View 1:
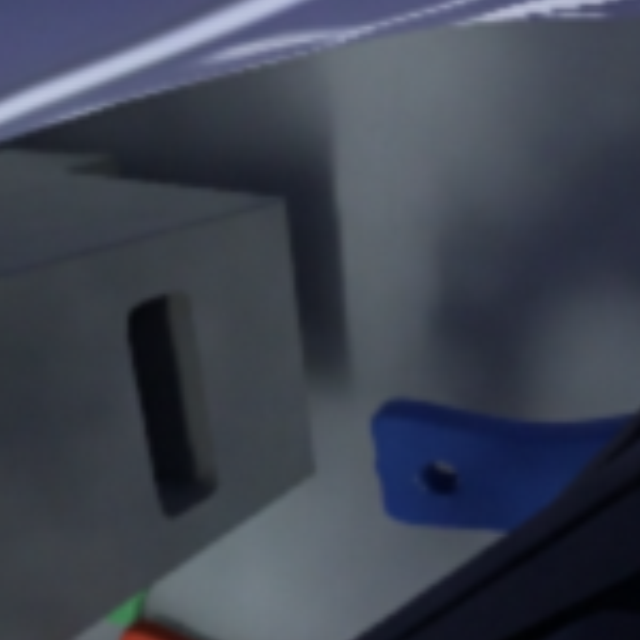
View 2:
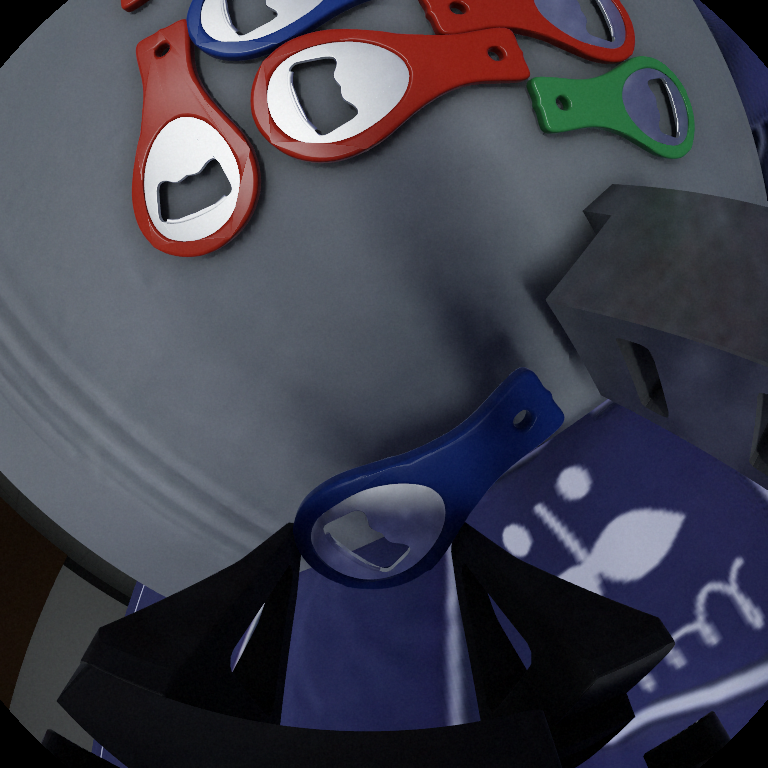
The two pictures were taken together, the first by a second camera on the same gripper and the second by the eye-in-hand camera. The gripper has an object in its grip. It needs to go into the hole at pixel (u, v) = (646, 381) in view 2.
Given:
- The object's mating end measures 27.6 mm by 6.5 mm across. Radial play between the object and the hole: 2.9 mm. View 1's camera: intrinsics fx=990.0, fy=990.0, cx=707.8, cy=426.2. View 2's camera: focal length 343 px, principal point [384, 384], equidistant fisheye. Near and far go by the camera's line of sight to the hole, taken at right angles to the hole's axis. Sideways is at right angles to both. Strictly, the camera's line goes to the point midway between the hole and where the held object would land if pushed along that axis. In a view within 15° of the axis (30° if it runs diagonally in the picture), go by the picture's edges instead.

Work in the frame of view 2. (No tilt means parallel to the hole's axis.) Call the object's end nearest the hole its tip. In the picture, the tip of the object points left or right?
right
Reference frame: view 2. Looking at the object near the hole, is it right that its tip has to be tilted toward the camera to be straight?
No
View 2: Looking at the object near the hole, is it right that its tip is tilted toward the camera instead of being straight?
Yes
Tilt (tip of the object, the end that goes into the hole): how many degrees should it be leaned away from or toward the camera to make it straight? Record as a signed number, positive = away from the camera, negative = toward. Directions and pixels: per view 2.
3°
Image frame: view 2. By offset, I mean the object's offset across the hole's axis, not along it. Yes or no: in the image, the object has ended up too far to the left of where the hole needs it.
Yes
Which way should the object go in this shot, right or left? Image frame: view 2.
It should go right.
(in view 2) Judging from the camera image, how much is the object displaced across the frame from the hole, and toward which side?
21.6 mm toward the left
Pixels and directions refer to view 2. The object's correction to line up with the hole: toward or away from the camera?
Toward
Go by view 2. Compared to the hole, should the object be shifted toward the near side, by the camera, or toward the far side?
Toward the near side, 1.2 mm.
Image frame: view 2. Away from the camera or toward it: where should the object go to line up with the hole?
Toward it
